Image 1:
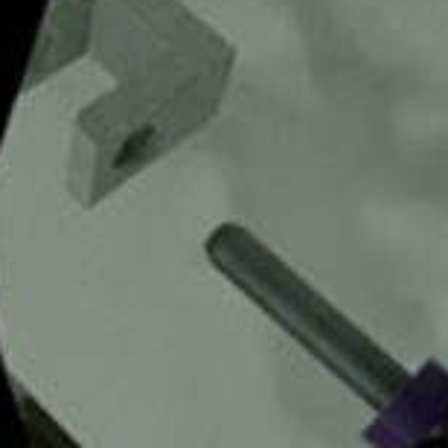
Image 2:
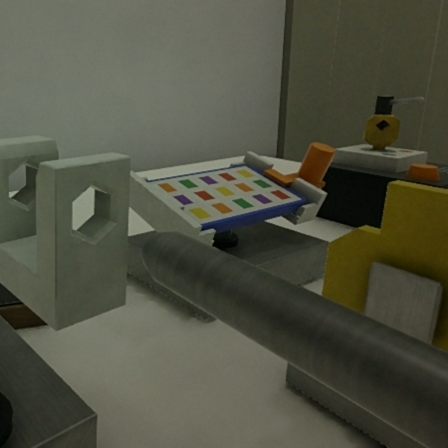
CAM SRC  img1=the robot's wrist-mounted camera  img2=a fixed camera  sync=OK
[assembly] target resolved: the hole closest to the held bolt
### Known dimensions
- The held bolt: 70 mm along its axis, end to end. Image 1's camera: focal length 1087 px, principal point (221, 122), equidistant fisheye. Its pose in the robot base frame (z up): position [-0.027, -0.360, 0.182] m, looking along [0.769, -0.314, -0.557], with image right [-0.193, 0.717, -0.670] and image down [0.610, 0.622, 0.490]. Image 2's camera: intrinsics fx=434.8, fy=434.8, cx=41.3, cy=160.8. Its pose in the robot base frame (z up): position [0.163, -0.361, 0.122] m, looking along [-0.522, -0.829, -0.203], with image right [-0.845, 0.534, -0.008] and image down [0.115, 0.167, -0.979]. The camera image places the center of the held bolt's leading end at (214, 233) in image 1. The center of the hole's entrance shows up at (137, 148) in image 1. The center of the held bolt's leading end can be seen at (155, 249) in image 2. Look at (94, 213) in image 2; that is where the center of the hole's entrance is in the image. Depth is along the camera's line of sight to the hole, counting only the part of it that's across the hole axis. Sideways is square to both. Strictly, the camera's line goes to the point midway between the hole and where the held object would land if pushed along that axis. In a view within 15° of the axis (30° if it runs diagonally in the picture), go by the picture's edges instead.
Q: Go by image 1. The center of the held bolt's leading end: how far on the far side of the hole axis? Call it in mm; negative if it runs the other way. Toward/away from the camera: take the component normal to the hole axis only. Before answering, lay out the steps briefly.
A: Image 1: leading end at (214, 233), hole at (137, 148)
Image 2: leading end at (155, 249), hole at (94, 213)
Let g be the gap along the axis, d the offset away from image 1's camera, and s the offset downward in image 1
s ≈ 1.8 mm
In image 1 it looks 18.2 mm out along the axis: 0.94 g + 0.35 d = 18.2
In image 2 it looks 1.5 mm across the axis (down is positive): 0.86 d - 0.51 s = 1.5
Solving: g = 18.3 mm, d = 2.8 mm
Answer: 2.8
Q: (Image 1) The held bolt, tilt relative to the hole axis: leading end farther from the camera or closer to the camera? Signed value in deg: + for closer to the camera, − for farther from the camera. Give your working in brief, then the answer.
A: If it were straight, the held bolt would be seen about 75° from end-on
It's seen about 79° from end-on
Its back end leans 79 - 75 = 4° farther from the camera, so its leading end points closer to the camera
Answer: 4
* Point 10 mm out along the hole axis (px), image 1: (181, 188)
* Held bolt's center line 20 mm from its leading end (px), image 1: (308, 317)
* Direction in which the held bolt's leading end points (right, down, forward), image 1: [-0.73, -0.63, 0.26]
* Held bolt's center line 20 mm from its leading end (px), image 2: (283, 317)
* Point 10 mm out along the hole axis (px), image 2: (132, 229)
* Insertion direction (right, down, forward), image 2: [-0.53, -0.17, 0.83]
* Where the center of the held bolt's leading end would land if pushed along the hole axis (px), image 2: (80, 216)
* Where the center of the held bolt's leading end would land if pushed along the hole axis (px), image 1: (134, 160)
